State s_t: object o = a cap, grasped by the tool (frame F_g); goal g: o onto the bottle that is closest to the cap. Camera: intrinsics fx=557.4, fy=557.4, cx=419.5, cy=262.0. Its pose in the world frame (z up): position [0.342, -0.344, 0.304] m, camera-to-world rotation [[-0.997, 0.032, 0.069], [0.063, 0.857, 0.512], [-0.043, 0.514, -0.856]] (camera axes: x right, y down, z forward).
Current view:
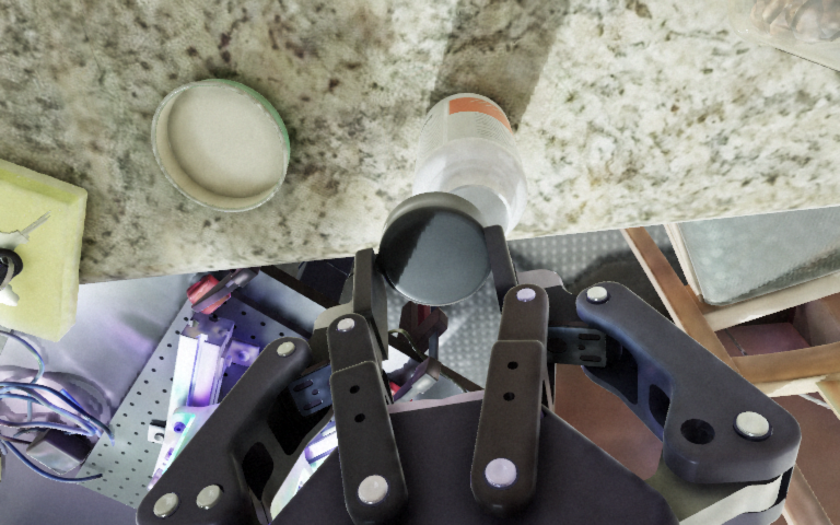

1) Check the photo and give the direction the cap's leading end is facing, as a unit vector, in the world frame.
[0.01, 0.00, -1.00]

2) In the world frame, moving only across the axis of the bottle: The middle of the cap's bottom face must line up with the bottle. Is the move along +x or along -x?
-x

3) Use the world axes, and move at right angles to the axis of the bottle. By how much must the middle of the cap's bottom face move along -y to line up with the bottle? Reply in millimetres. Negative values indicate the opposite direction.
-2.5

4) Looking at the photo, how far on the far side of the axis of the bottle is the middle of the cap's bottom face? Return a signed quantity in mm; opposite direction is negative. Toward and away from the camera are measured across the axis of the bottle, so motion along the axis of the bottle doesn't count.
-2.3

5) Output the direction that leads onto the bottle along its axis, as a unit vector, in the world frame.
[0.00, 0.00, -1.00]

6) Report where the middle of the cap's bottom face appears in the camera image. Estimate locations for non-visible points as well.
[435, 241]

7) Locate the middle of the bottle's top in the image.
[472, 221]

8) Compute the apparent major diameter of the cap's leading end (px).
109 px

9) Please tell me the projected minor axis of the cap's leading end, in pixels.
96 px

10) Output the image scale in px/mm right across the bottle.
2.5

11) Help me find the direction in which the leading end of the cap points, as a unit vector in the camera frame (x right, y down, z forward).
[0.03, -0.51, 0.86]

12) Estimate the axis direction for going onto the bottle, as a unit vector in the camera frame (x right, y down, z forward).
[0.04, -0.51, 0.86]

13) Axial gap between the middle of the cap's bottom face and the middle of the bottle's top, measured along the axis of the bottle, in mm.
20.2 mm

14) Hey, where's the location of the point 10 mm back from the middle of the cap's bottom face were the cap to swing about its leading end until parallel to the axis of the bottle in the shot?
[435, 254]

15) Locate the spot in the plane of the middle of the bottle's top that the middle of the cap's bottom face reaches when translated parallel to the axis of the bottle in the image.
[436, 216]
